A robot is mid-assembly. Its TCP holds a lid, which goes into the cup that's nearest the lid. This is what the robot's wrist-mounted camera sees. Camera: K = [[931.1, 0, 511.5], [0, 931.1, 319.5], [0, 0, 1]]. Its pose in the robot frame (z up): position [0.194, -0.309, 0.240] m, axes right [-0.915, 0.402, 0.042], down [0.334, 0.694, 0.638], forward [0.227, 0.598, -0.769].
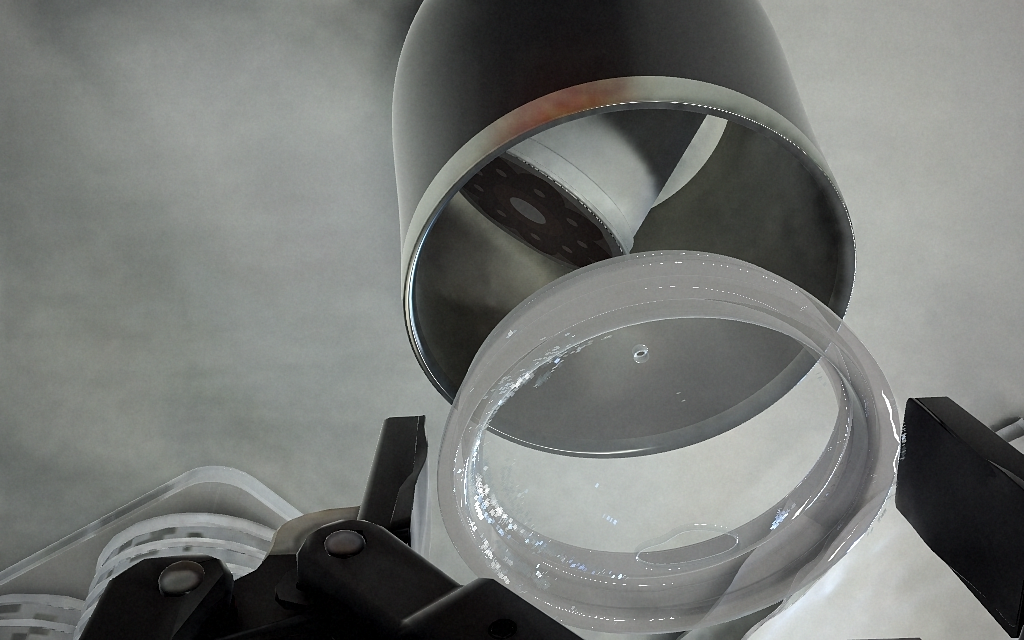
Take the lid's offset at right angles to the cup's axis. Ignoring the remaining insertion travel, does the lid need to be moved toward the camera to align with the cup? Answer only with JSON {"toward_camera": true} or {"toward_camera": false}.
{"toward_camera": true}
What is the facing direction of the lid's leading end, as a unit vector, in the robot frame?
[0.05, 0.11, -0.99]
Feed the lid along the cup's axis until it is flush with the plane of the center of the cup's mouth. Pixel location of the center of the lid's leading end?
[648, 397]
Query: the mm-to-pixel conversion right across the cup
5.8
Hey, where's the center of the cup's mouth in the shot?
[628, 306]
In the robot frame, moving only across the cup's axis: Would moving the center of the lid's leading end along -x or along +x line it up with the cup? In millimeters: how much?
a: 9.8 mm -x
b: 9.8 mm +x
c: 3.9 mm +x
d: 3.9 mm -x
d
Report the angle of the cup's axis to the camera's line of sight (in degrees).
40.0
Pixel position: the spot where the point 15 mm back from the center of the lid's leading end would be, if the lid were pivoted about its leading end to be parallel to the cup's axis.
[666, 482]
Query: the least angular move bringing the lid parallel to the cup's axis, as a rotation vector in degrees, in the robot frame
[-6, 3, 0]
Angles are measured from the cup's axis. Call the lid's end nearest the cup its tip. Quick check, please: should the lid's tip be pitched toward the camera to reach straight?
Yes
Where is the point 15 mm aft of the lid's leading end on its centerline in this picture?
[667, 475]
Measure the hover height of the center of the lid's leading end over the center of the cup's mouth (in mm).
5.8
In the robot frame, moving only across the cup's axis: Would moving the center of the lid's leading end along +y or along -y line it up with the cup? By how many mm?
22.6 mm -y
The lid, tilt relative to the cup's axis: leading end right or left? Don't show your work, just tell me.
Left
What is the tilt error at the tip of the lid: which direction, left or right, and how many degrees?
Left, 1.6°
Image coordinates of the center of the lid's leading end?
[653, 420]
